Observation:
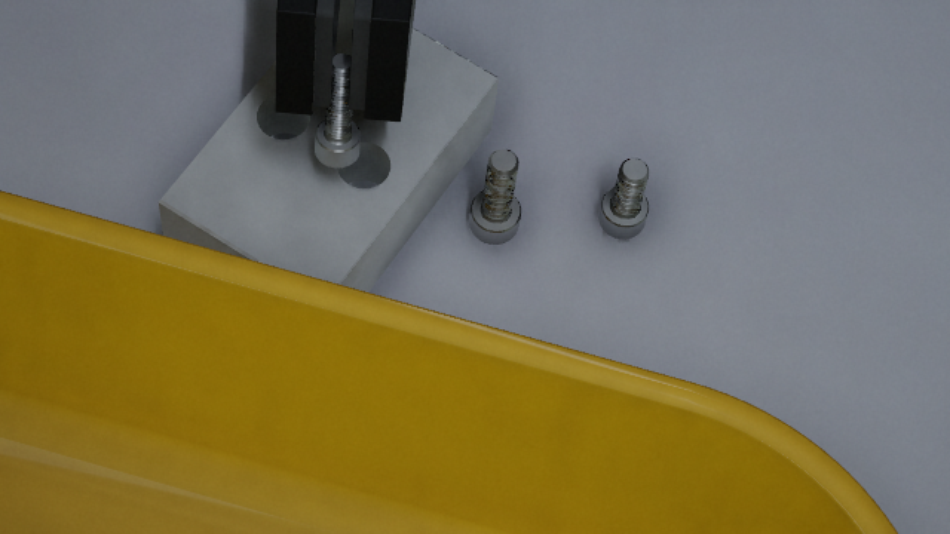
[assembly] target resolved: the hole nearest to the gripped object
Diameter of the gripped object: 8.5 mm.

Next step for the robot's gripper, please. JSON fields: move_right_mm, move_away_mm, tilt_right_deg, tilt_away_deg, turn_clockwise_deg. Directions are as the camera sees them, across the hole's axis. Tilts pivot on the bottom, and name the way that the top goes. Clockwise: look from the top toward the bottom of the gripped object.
{"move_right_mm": 5.1, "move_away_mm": 1.1, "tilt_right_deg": -1, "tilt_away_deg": -9, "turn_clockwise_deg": 0}
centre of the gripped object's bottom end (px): (337, 152)
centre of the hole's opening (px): (364, 165)
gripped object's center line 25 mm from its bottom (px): (341, 65)
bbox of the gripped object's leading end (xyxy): [314, 134, 359, 169]
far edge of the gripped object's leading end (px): (337, 134)
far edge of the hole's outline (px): (364, 142)
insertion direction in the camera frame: [-0.06, 0.44, 0.89]
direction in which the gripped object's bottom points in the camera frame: [-0.09, 0.58, 0.81]
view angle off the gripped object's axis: 38°
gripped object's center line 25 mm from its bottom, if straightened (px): (338, 82)
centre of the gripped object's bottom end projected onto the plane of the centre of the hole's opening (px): (336, 169)
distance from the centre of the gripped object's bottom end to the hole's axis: 5.3 mm
